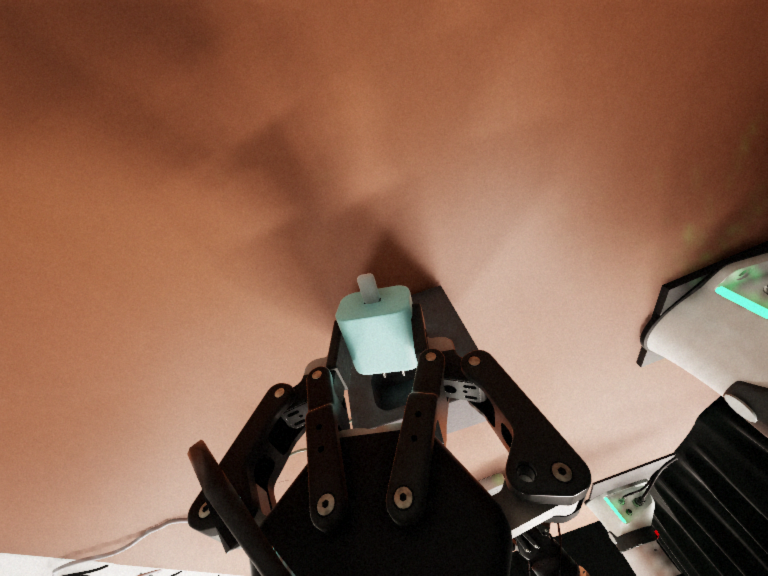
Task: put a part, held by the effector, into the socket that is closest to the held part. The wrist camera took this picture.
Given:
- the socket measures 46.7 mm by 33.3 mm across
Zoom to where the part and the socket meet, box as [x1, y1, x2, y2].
[280, 240, 500, 460]
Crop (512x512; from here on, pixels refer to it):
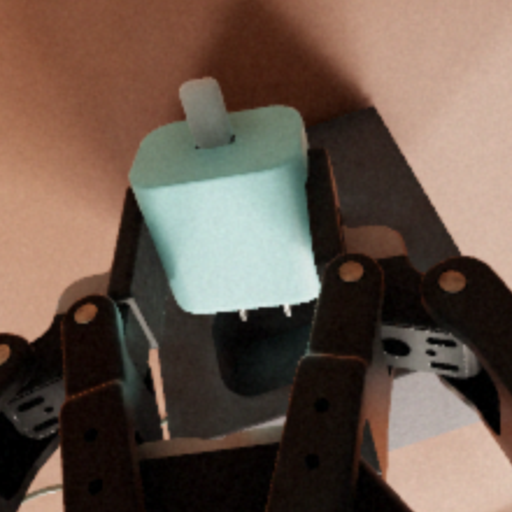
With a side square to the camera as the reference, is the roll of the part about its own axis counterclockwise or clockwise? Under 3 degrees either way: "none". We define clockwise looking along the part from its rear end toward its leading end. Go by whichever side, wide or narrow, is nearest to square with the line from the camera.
clockwise
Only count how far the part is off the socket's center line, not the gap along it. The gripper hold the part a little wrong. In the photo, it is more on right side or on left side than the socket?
Left side
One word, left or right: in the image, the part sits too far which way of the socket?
left
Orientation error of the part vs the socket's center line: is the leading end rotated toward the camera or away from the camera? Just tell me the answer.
toward
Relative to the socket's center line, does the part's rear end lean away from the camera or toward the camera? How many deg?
away, 12 degrees
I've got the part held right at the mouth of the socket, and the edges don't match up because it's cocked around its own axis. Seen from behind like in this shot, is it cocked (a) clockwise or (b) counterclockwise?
a
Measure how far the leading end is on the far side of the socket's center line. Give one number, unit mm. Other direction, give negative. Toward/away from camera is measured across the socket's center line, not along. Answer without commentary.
-2.4
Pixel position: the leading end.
[266, 311]
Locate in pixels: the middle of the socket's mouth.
[289, 329]
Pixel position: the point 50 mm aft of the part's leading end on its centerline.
[222, 167]
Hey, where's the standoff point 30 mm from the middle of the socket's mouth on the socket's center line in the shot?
[268, 272]
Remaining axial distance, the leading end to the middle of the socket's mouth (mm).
17.0 mm
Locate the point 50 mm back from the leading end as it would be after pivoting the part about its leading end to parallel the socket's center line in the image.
[221, 196]
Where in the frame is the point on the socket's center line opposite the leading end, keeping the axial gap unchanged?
[278, 298]
